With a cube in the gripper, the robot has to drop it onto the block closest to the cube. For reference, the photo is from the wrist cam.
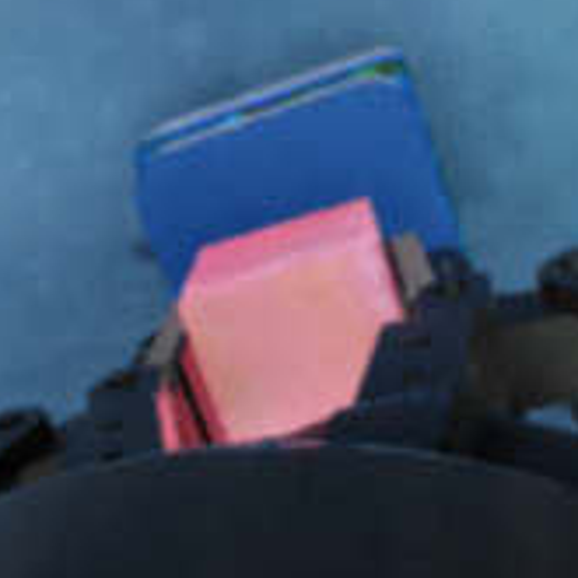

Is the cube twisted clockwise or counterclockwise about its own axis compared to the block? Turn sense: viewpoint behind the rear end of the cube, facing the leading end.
clockwise
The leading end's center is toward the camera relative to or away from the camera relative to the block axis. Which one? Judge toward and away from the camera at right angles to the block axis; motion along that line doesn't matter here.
away
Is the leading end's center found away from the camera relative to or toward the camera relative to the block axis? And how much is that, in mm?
8.8 mm away
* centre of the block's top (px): [310, 257]
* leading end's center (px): [309, 302]
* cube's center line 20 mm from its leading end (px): [309, 336]
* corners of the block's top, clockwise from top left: [120, 167], [404, 67], [494, 340], [225, 427]
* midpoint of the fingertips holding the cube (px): [309, 324]
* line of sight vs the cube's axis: 19°
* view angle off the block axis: 16°
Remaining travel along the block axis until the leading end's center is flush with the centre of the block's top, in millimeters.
Hard to tell from this far: roughly 0 to 20 mm. A closer look would settle it.
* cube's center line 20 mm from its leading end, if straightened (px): [307, 336]
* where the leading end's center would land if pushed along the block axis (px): [309, 298]
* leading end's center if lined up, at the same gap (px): [310, 261]
